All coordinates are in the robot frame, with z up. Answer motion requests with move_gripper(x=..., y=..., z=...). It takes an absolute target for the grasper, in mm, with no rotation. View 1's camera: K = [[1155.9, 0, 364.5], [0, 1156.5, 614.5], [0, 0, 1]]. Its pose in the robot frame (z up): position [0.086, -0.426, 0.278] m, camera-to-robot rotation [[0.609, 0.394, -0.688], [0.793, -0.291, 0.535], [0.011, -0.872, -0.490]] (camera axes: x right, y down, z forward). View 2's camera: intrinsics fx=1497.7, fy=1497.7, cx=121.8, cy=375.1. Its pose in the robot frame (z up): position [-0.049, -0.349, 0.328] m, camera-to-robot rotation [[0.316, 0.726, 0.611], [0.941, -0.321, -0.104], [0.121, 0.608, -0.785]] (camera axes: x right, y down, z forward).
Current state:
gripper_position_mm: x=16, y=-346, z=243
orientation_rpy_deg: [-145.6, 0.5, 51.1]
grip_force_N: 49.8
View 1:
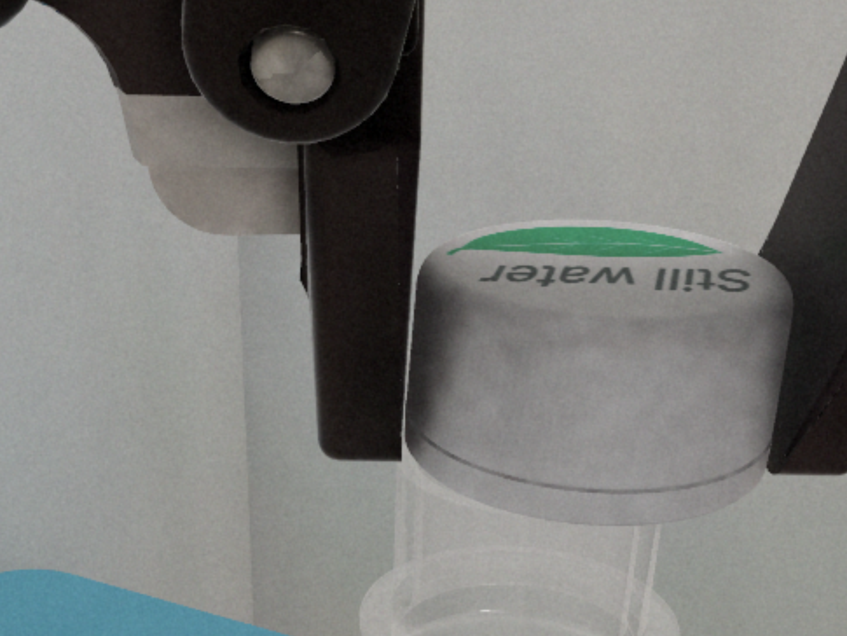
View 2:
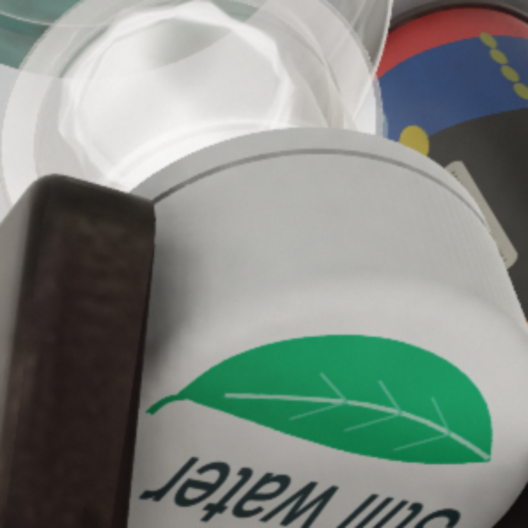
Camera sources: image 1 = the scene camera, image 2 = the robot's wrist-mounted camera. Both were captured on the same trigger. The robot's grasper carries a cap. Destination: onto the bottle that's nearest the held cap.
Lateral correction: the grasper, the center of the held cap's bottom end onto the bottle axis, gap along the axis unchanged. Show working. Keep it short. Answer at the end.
Now at x=16, y=-346, z=243
Move by x=-4, y=-2, z=0
x: 16 - 4 = 12
y: -346 - 2 = -348
z: 243 + 0 = 243
So: move_gripper(x=12, y=-348, z=243)
